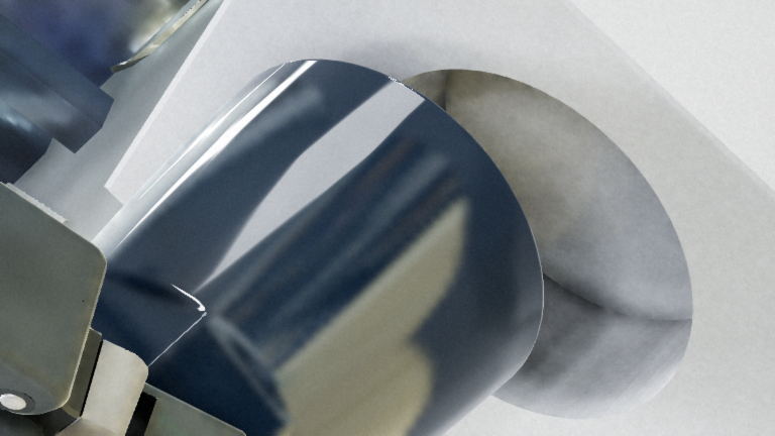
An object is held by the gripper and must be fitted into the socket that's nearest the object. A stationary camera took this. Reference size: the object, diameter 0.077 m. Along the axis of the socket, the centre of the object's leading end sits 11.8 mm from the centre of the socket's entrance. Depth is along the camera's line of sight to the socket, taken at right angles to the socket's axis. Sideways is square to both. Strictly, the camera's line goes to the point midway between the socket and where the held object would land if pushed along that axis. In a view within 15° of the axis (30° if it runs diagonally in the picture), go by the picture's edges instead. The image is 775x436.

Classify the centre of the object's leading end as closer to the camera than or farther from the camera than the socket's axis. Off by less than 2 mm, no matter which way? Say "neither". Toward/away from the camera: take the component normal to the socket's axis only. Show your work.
Leading end at [377, 231], socket at [513, 248]
Gap along the axis ≈ 11.8 mm
Pushed straight in, it lands at [410, 201]
Its miss has a component of 42.5 px farther from the camera
Scale that way ≈ 3.46 px/mm
Offset = 42.5 / 3.46 = 12.3 mm
So: Farther
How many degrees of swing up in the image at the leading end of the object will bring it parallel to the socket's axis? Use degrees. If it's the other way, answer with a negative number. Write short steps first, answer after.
Leading end at [377, 231]
50 mm back along its center line: [225, 367]
If it were straight, that would be at [227, 369]
The difference has a component of 2.4 px up in the image
At about 5.43 px/mm, that's 2.4 / 5.43 = 0.4 mm
Its tail end leans asin(0.4 / 50) = 0° that way
So: 0
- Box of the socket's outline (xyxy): [344, 70, 691, 419]
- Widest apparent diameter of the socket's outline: 407 px
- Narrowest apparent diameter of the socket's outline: 278 px
